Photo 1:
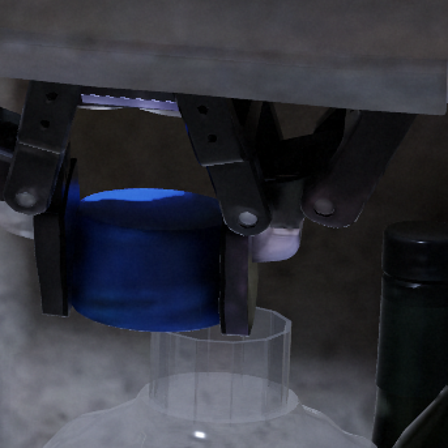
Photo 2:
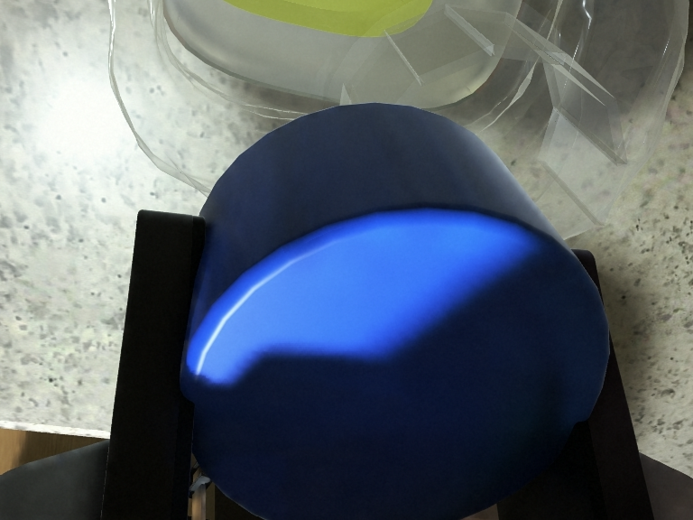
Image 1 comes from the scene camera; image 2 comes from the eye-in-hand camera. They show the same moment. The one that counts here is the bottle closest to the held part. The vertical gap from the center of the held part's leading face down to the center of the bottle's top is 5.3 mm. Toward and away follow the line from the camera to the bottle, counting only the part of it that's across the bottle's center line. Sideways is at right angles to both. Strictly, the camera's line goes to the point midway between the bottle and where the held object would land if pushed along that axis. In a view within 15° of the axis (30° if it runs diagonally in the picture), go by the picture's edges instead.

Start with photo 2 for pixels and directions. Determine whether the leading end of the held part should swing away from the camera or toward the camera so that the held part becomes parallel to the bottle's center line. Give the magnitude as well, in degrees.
away, 1.3 degrees
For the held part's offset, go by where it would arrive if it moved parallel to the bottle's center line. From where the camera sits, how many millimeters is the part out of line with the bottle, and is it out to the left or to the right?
19.3 mm, to the left
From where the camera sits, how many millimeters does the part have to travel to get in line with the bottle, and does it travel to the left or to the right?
19.3 mm, to the right
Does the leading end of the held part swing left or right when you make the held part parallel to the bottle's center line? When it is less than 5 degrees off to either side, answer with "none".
none
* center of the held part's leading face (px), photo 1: (152, 308)
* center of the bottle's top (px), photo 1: (221, 322)
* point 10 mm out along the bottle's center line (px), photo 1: (223, 284)
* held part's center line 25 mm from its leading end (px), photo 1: (157, 213)
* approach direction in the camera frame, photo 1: [-0.02, 0.97, 0.24]
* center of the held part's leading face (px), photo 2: (360, 259)
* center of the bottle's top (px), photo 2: (492, 185)
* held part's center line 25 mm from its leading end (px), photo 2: (402, 396)
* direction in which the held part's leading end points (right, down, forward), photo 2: [-0.15, -0.53, 0.83]
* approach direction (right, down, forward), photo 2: [-0.13, -0.52, 0.84]
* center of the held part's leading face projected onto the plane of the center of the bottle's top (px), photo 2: (354, 238)
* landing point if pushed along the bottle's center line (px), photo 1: (152, 328)
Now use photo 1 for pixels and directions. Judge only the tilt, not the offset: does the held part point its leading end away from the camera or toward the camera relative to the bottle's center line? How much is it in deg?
away, 1.0 degrees
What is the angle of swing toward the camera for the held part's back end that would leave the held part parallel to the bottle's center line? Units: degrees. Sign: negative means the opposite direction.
-1.0
